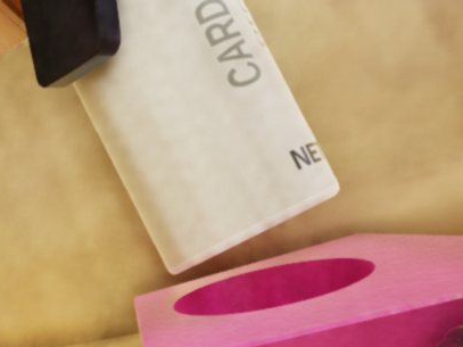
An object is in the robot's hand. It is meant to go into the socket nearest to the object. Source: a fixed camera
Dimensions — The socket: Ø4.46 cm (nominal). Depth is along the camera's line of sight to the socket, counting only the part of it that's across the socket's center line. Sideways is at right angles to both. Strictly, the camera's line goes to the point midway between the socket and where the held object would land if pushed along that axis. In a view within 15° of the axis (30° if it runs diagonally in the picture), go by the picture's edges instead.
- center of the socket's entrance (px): (261, 285)
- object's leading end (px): (247, 238)
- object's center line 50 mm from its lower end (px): (155, 59)
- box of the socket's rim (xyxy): [173, 258, 375, 315]
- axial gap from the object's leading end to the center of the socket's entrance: 13.0 mm
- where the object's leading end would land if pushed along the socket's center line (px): (258, 289)

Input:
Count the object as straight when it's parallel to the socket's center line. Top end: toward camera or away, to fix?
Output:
toward

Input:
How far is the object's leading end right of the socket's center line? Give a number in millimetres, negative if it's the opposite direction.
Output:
-0.8

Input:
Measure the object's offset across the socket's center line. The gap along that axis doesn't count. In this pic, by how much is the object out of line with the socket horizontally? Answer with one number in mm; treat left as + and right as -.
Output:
+0.8 mm

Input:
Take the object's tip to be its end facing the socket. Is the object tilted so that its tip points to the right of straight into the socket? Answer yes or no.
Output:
yes
